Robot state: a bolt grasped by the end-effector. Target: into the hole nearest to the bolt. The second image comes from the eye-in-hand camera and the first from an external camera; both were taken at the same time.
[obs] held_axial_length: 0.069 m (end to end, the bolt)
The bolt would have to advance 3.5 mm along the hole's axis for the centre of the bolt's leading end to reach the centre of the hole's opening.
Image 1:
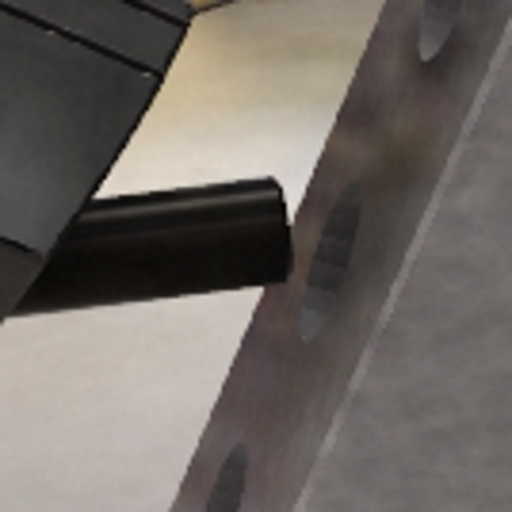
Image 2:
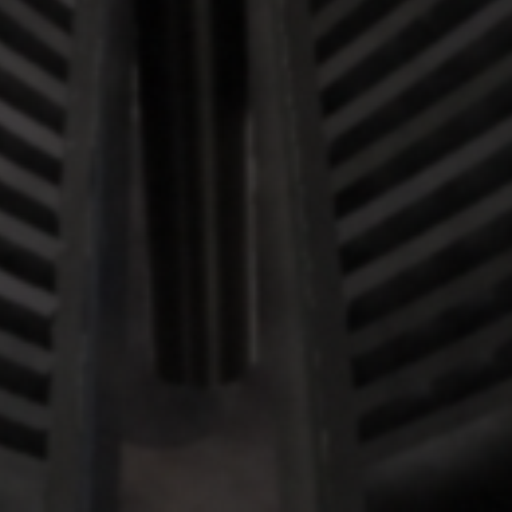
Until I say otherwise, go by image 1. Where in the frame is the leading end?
(285, 229)
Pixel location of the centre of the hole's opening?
(330, 260)
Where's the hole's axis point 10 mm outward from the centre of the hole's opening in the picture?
(208, 221)
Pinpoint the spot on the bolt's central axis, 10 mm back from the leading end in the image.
(158, 245)
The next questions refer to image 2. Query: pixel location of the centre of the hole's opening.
(159, 380)
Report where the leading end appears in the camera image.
(202, 364)
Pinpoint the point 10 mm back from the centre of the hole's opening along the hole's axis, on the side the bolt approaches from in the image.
(162, 319)
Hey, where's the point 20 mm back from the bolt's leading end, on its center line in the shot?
(195, 149)
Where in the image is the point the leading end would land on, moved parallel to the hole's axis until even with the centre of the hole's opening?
(200, 384)
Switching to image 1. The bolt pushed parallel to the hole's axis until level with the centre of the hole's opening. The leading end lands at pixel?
(327, 242)
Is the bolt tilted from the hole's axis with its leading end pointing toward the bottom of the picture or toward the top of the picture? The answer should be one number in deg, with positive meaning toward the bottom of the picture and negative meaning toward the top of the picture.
-25
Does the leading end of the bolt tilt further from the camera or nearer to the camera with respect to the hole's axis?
nearer
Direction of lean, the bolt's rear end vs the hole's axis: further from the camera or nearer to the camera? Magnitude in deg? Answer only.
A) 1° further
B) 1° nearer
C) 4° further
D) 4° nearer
C
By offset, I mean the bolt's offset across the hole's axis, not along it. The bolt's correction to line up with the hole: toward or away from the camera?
Toward
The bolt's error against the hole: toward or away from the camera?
Away
